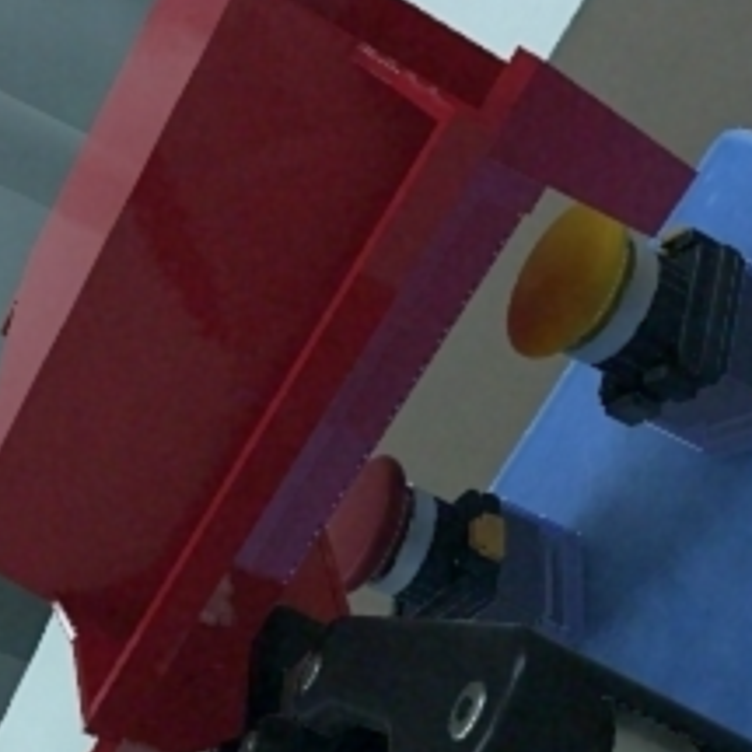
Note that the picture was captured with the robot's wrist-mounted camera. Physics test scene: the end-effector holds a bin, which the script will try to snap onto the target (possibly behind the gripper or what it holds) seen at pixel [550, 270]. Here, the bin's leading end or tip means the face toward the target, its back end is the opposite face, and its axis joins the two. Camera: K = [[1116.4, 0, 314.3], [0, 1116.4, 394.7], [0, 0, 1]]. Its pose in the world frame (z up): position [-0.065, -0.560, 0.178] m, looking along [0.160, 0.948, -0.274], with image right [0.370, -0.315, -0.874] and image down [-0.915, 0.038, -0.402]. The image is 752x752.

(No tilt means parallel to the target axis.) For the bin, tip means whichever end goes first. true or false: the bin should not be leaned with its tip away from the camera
true
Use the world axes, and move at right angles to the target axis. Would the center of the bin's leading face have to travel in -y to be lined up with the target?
yes
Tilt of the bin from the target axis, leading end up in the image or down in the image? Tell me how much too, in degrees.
down, 1°
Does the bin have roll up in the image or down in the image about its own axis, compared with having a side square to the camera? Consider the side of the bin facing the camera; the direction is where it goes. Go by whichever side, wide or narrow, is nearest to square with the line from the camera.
down
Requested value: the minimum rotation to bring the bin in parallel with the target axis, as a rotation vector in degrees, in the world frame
[-3, 0, 0]
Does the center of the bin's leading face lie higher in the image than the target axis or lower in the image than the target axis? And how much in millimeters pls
lower, 23 mm
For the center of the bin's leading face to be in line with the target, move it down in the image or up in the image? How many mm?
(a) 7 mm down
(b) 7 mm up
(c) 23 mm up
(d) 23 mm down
c
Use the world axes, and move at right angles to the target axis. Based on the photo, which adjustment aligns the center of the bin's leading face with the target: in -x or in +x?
+x
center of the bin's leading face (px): (408,315)
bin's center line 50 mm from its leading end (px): (209,213)
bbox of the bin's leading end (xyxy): [257, 45, 703, 711]
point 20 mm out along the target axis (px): (476,231)
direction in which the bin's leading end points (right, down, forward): [0.86, 0.40, 0.33]
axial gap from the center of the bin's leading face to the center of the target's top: 25 mm
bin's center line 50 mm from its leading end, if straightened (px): (206,215)
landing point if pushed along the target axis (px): (499,360)
